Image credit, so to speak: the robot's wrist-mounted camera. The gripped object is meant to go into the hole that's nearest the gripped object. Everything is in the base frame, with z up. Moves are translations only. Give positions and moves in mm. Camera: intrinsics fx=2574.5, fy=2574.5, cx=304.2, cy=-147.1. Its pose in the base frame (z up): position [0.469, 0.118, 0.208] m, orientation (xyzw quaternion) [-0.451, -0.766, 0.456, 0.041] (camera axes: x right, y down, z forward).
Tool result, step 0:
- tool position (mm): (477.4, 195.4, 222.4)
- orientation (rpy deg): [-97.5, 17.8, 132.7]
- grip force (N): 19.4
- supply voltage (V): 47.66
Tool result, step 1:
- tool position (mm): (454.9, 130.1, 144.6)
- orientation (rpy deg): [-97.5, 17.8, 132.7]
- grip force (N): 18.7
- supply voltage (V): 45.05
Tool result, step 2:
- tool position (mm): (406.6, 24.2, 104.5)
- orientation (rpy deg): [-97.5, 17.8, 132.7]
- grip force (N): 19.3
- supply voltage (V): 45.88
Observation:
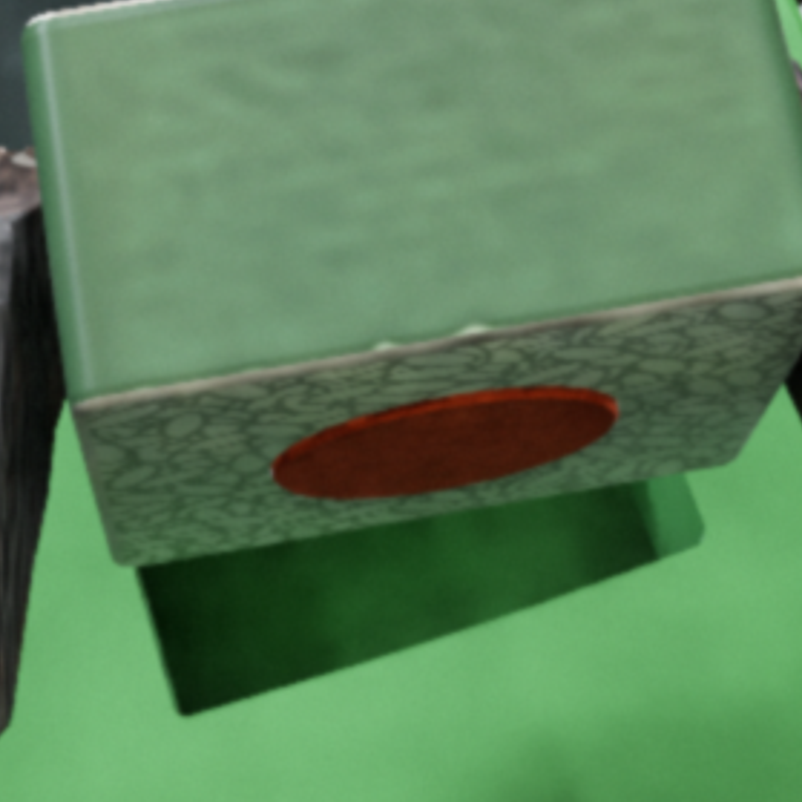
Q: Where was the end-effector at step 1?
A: (454.9, 130.1, 144.6)

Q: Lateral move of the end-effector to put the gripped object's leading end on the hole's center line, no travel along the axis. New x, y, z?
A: (406.5, 24.0, 104.6)

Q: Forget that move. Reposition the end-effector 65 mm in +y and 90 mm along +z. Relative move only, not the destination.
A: (0.0, 65.0, 90.0)

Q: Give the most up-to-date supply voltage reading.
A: 45.88 V
